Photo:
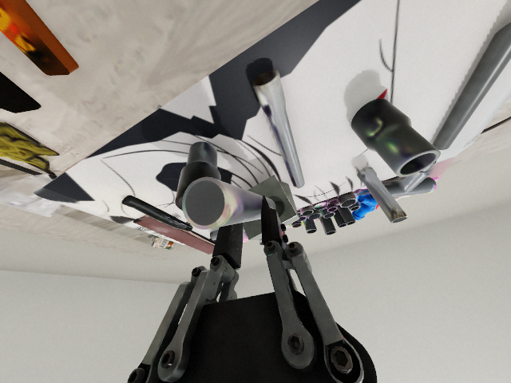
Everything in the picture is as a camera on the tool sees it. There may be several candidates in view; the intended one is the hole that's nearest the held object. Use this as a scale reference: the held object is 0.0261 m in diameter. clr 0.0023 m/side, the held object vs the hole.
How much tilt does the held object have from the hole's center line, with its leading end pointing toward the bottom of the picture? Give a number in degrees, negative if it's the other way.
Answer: -8.6
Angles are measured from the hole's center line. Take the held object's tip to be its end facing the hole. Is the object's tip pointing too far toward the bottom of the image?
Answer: No
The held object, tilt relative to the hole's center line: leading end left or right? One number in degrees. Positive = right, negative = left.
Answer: -2.5
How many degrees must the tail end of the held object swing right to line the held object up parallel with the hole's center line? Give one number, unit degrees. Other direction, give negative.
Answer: -2.5
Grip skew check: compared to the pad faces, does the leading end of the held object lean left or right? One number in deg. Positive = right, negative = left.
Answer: 0.0
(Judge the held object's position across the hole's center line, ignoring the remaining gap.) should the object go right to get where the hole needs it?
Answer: yes
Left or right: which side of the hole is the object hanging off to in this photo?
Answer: left
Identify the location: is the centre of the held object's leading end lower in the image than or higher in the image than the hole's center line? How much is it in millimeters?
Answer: 1 mm lower
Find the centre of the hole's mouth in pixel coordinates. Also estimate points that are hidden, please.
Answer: [272, 207]
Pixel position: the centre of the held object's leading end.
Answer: [266, 207]
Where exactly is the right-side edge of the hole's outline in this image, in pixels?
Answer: [284, 206]
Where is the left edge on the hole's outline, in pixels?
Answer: [261, 207]
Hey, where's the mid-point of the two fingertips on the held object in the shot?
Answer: [252, 201]
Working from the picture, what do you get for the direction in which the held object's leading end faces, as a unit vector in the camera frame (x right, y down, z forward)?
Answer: [0.27, 0.11, 0.96]
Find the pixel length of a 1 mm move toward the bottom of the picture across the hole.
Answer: 0.7
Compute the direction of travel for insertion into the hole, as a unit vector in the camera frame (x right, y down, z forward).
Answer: [0.32, 0.26, 0.91]
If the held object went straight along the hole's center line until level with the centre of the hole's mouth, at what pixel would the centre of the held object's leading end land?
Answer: [267, 208]
